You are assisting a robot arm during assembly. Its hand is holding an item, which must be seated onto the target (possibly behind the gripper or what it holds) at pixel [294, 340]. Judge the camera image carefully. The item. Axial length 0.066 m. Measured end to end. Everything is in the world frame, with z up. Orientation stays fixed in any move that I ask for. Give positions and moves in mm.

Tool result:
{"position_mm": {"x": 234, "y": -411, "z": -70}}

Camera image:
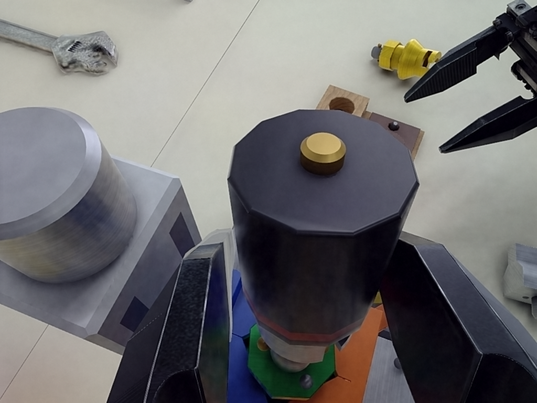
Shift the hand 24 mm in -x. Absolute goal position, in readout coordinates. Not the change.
{"x": 210, "y": -411, "z": -70}
